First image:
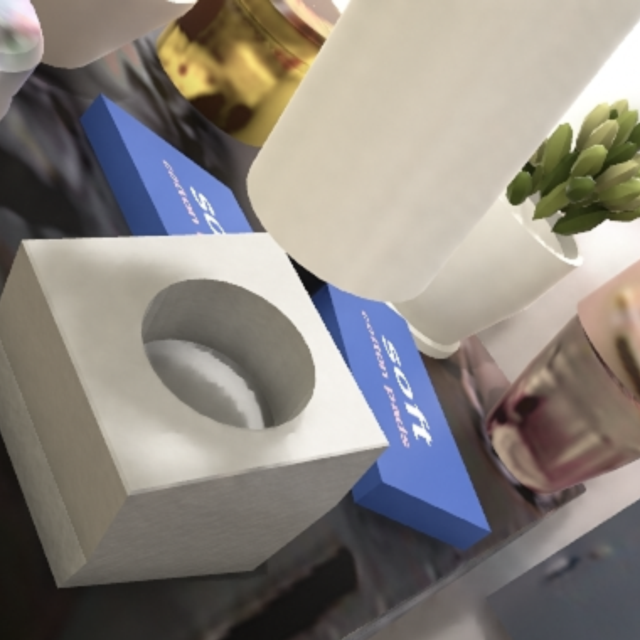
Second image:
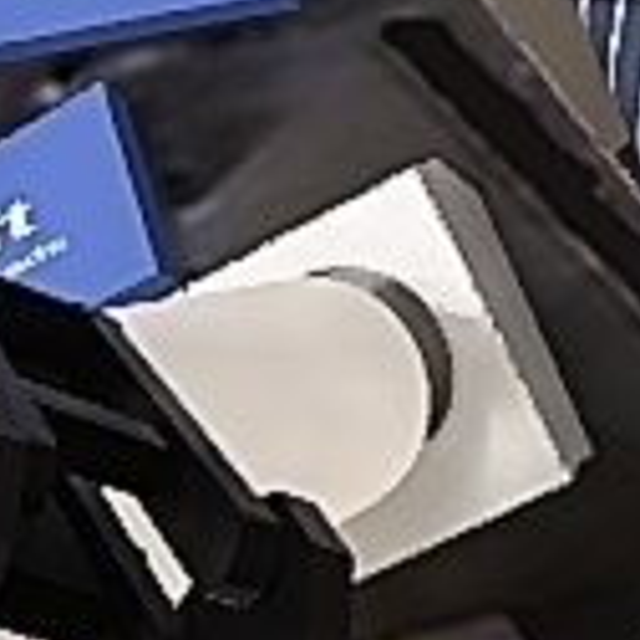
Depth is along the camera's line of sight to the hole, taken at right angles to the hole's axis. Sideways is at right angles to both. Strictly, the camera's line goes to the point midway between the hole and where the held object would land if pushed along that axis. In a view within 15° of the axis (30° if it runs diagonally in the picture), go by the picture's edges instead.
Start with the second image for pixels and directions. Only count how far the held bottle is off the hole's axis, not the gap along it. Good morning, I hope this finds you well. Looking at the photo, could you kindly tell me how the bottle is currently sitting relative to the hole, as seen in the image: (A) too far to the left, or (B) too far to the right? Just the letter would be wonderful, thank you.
B
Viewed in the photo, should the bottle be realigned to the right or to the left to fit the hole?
Left
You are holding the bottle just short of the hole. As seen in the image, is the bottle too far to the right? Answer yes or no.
Yes
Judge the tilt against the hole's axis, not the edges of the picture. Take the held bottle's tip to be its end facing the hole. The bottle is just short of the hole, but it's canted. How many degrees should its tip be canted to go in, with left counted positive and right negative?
+6°
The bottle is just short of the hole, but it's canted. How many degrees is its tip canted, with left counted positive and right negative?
-6°
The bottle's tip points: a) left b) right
b
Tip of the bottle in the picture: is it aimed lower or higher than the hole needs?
lower
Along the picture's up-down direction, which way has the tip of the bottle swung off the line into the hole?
Downward
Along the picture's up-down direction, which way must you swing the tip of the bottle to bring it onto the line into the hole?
Upward
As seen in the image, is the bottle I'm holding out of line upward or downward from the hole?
upward
